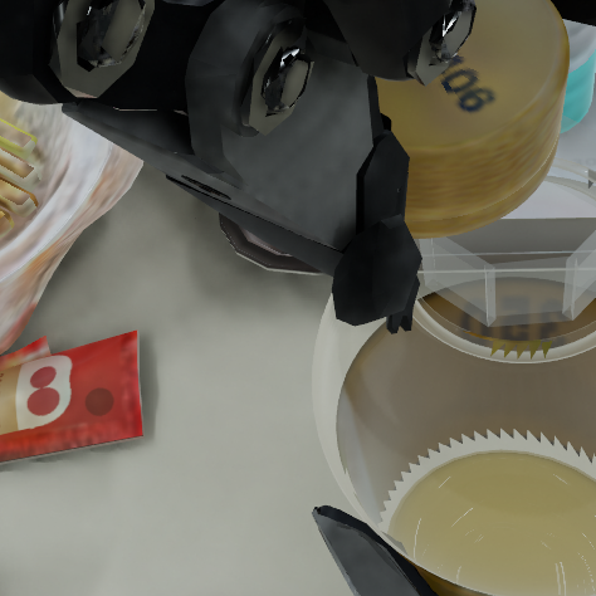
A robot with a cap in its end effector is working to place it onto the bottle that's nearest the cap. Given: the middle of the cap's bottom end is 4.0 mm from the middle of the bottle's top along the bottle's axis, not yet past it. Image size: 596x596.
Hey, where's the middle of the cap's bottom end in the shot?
(420, 134)

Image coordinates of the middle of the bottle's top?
(517, 188)

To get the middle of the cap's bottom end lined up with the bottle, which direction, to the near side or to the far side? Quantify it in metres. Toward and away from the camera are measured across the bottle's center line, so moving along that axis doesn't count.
0.0057 m to the near side

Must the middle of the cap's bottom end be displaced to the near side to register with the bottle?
Yes

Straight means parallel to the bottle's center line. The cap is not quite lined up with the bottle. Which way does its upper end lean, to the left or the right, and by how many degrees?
To the right, 3°

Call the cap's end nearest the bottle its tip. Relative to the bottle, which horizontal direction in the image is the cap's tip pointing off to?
Left

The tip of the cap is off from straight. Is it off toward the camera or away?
away

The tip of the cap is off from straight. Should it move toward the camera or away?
toward
